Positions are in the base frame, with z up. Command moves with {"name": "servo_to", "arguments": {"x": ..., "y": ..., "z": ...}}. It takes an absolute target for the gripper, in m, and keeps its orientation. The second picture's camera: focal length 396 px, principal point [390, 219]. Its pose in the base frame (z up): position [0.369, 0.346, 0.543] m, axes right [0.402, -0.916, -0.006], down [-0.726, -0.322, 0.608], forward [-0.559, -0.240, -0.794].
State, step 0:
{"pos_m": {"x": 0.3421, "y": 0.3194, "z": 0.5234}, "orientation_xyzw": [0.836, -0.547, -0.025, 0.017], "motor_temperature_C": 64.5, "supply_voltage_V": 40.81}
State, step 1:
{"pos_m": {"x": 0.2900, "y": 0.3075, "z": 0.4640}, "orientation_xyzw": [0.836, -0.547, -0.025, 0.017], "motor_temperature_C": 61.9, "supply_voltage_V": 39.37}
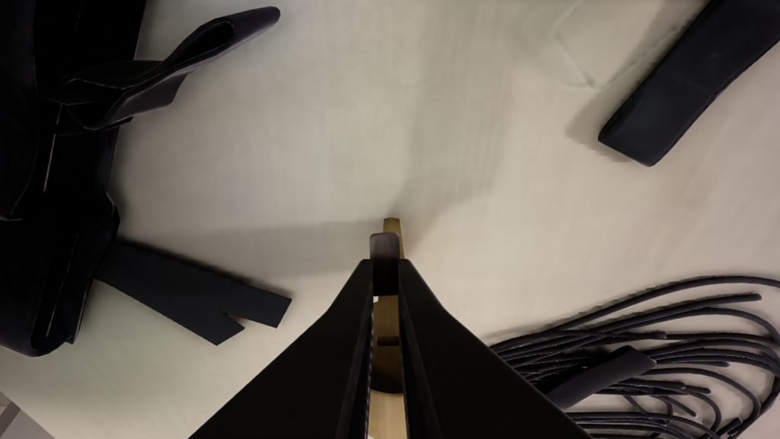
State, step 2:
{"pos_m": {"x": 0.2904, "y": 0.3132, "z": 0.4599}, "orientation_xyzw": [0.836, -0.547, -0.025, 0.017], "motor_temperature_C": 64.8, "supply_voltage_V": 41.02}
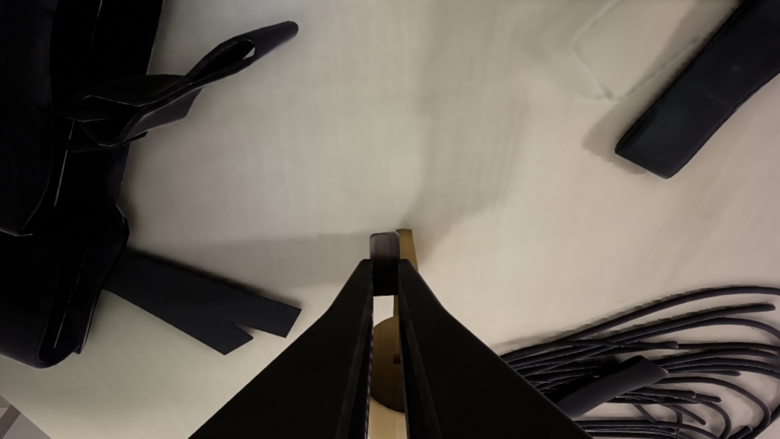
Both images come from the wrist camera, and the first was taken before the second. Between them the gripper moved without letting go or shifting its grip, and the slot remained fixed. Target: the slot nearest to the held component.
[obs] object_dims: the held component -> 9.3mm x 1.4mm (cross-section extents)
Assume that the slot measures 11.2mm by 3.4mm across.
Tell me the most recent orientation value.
[0.836, -0.547, -0.025, 0.017]
